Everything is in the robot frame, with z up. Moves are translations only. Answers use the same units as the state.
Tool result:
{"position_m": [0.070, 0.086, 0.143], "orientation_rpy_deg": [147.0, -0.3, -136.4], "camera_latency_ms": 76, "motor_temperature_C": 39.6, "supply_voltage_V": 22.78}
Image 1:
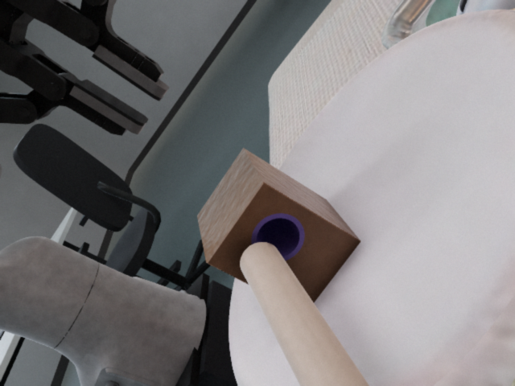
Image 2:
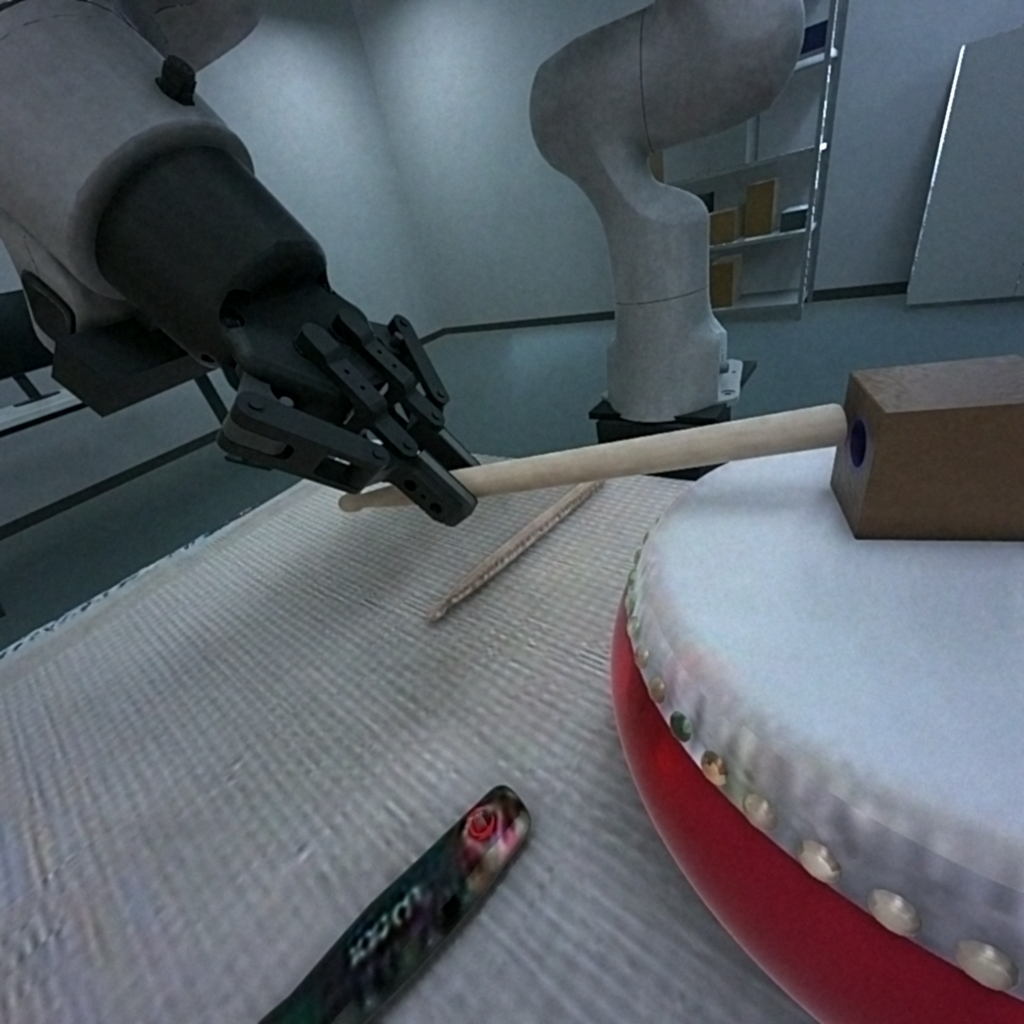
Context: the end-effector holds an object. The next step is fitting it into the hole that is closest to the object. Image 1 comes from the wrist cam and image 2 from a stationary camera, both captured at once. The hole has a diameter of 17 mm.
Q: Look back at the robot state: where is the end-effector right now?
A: [0.070, 0.086, 0.143]
